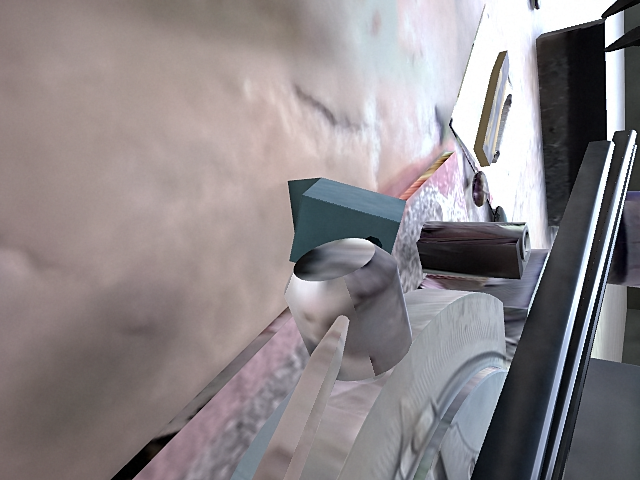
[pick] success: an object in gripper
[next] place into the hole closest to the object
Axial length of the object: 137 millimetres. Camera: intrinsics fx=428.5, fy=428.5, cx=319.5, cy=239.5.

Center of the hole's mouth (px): x=371, y=246
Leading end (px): x=343, y=320
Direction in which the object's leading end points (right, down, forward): [0.29, -0.41, 0.87]
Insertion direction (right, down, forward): [0.25, -0.35, 0.90]
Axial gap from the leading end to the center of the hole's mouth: 70.3 mm
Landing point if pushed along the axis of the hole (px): x=374, y=241
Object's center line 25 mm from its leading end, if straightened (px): x=323, y=370

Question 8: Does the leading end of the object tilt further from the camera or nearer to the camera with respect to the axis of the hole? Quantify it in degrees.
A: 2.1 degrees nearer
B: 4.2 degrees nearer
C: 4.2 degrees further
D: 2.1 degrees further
B

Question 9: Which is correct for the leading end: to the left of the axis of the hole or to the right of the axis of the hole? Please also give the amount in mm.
0.3 mm right

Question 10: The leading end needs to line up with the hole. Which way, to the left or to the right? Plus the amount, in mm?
0.3 mm left

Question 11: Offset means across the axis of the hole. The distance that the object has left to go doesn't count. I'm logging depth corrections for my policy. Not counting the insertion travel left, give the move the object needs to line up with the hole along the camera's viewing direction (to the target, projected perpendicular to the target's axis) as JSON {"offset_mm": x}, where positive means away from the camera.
{"offset_mm": 2.7}

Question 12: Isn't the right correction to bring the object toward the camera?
No
